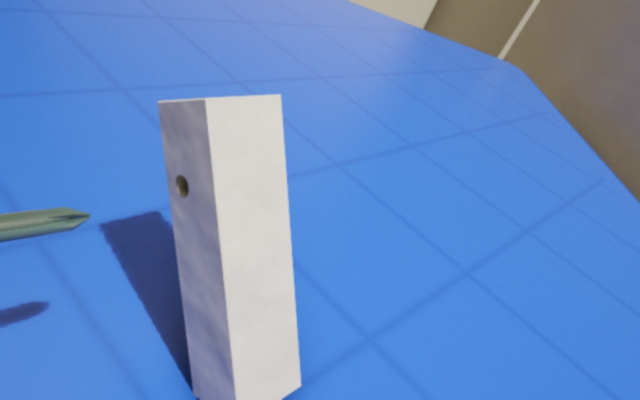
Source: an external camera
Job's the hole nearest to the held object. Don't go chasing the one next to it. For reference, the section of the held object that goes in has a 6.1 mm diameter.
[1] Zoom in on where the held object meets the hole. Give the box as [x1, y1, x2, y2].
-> [0, 80, 230, 310]
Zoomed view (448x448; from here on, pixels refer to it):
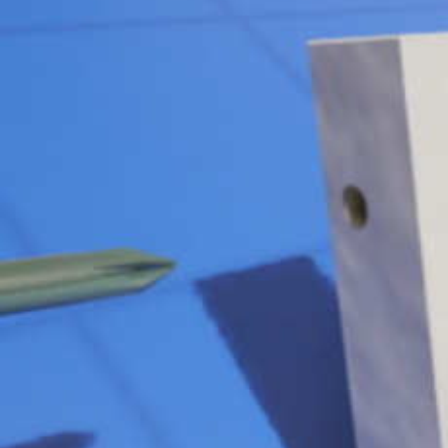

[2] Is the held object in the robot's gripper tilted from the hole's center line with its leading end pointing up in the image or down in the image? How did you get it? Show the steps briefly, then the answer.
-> Leading end at [173, 264]
10 mm back along its center line: [90, 276]
If it were straight, that would be at [89, 282]
The difference has a component of 5.7 px up in the image
At about 8.35 px/mm, that's 5.7 / 8.35 = 0.7 mm
Its rear end leans asin(0.7 / 10) = 4° that way, so its leading end points down in the image
Answer: down

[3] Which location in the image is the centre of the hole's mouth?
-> [354, 207]

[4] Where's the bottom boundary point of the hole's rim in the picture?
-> [359, 230]

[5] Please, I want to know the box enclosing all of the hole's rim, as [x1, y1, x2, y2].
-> [341, 184, 367, 230]

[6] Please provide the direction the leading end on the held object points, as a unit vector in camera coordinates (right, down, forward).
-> [0.63, -0.12, 0.77]

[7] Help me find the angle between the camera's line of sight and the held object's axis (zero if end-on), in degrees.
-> 65°

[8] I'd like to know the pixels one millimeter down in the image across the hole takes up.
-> 6.7

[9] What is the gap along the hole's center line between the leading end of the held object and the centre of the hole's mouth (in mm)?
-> 28.0 mm

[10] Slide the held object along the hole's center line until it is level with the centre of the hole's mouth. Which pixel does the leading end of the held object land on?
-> [364, 223]

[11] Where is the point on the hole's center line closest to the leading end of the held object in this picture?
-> [163, 245]
